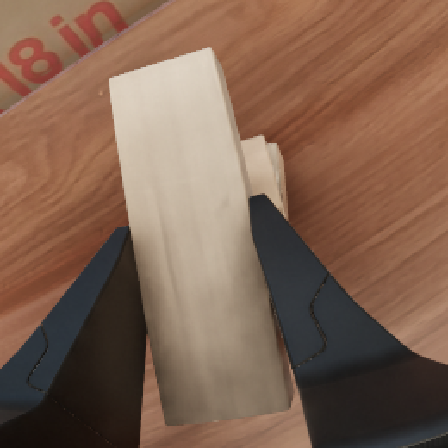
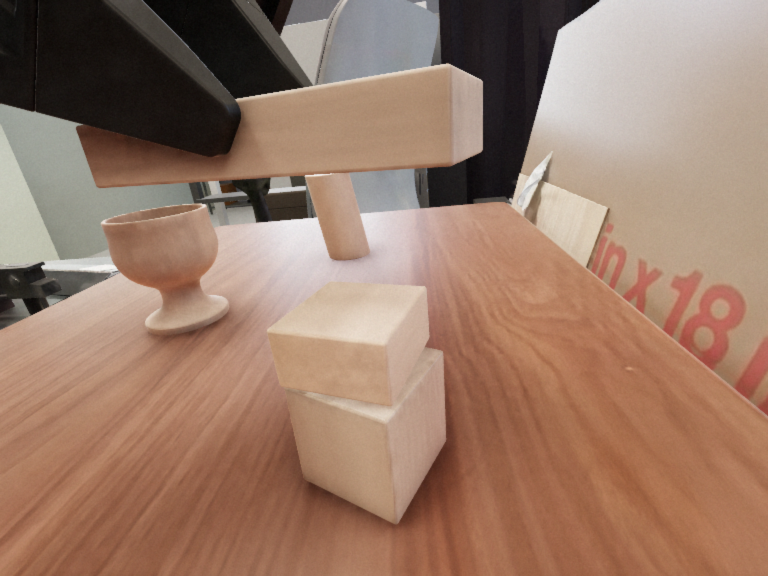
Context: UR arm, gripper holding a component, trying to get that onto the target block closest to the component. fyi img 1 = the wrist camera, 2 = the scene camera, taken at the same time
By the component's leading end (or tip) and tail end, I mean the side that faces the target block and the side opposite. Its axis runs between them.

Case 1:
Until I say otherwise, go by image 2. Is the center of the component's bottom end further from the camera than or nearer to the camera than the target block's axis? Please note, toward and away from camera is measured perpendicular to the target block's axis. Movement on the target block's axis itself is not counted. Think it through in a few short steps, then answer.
Image 2: leading end at [278, 171], target block at [351, 305]
Image 1: leading end at [205, 237], target block at [231, 185]
Let g be the gap along the axis, d the offset away from image 2's camera, and s the offset to the right in image 2
s ≈ -11.4 mm
In image 2 it looks 33.6 mm out along the axis: 0.92 g + 0.4 d + 0.03 s = 33.6
In image 1 it looks 14.4 mm across the axis (down is positive): 1.0 d + 0.01 s = 14.4
Solving: g = 30.6 mm, d = 14.5 mm
So: Further

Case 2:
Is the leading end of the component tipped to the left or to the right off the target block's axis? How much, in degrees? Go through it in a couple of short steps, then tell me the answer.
Leading end at [278, 171]
10 mm back along its center line: [270, 125]
If it were straight, that would be at [269, 125]
The difference has a component of 0.4 px to the right
At about 4.55 px/mm, that's 0.4 / 4.55 = 0.1 mm
Its tail end leans asin(0.1 / 10) = 1° that way, so its leading end points to the left
So: 1° left

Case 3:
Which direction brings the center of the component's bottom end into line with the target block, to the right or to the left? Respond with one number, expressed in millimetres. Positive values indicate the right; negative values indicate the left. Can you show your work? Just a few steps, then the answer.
Leading end at [278, 171], target block at [351, 305]
Gap along the axis ≈ 30.7 mm
Pushed straight on, it lands at [302, 291]
Its miss has a component of 46.1 px to the left
Scale that way ≈ 4.05 px/mm
Offset = 46.1 / 4.05 = 11.4 mm
So: 11.4

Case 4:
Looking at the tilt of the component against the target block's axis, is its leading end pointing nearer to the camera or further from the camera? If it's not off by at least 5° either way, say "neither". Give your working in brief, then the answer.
If it were straight, the component would be seen about 87° from end-on
It's seen about 87° from end-on
Its tail end leans 87 - 87 = 0°
So: neither

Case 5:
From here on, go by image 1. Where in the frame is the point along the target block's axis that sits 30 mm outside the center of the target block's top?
[212, 168]

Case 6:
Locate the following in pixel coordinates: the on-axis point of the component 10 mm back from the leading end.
[195, 234]

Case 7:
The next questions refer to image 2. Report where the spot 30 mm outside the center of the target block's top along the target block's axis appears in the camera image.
[332, 173]

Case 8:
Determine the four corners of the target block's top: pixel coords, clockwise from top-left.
[261, 329], [329, 279], [429, 285], [385, 344]

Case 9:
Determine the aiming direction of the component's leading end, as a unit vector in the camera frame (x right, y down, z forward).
[0.09, 0.92, 0.37]

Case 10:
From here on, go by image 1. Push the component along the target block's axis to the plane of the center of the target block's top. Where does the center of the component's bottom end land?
[226, 241]

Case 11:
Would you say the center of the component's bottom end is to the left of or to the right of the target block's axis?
Left
